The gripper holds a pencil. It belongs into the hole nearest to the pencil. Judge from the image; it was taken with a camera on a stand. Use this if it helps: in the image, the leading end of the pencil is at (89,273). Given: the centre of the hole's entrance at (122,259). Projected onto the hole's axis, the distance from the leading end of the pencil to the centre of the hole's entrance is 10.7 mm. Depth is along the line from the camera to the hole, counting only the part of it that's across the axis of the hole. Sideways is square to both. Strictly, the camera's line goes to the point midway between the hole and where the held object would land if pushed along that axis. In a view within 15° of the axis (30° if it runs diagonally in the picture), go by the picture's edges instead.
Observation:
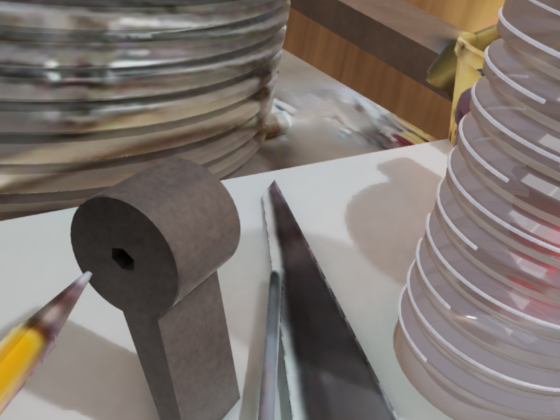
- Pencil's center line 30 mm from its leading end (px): (21,352)
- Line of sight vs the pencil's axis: 54 degrees
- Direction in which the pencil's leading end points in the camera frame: [0.26, -0.59, 0.76]
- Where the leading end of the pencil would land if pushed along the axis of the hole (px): (115,256)

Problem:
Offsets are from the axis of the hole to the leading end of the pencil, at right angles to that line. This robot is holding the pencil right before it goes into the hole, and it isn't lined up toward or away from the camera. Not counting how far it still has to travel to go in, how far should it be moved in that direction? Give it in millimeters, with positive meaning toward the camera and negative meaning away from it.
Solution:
+1.9 mm

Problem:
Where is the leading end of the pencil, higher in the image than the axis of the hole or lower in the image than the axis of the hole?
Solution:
Higher

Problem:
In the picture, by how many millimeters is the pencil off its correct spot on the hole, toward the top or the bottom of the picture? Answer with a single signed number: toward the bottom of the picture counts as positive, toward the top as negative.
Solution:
-1.9 mm

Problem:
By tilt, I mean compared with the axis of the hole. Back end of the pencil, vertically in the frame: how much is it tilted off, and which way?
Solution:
14°, down

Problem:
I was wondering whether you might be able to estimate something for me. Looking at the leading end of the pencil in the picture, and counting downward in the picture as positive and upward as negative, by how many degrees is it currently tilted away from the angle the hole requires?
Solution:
-14°

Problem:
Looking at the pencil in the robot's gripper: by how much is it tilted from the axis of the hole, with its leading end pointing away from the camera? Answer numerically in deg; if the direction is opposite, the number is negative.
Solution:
1
